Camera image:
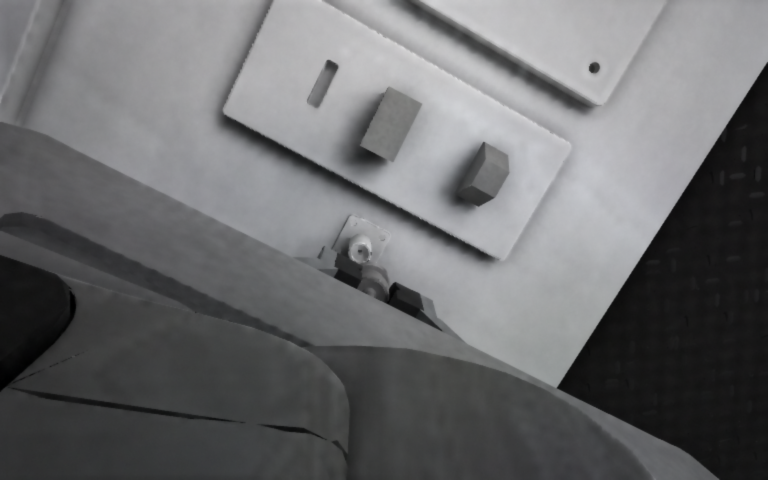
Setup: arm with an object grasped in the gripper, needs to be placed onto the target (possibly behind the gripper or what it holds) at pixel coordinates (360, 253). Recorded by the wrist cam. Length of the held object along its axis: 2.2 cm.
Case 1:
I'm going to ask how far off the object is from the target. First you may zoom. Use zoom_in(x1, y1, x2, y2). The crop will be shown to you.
zoom_in(290, 220, 410, 340)
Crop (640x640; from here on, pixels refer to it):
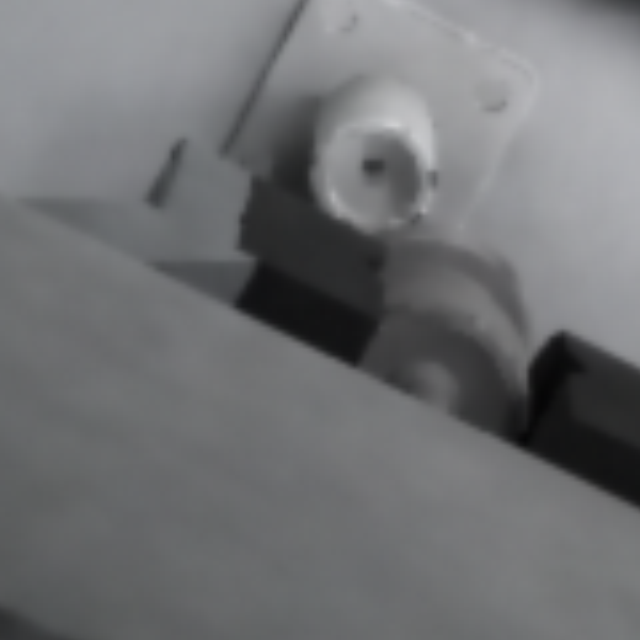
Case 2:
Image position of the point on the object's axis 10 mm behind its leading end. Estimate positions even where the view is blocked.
(420,379)
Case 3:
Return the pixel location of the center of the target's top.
(373,180)
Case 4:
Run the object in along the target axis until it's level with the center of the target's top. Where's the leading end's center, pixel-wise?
(421,319)
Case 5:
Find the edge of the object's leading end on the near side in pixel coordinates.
(421,219)
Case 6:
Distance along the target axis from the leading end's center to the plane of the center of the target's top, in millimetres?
Unclear from nearly end-on: roughly 0 to 4 mm. A side view would help.
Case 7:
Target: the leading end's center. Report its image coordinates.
(421,325)
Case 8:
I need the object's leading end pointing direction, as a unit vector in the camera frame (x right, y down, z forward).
[-0.02, -0.27, 0.96]
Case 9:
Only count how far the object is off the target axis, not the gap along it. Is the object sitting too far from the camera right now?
Yes
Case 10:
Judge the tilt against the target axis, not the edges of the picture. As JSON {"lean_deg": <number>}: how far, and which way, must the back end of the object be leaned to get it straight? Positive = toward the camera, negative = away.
{"lean_deg": 4}
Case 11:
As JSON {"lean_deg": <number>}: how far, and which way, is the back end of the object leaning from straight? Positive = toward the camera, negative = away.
{"lean_deg": -4}
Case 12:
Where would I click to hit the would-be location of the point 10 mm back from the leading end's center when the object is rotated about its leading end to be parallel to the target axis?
(422,370)
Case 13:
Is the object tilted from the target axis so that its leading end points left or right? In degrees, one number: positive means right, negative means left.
1
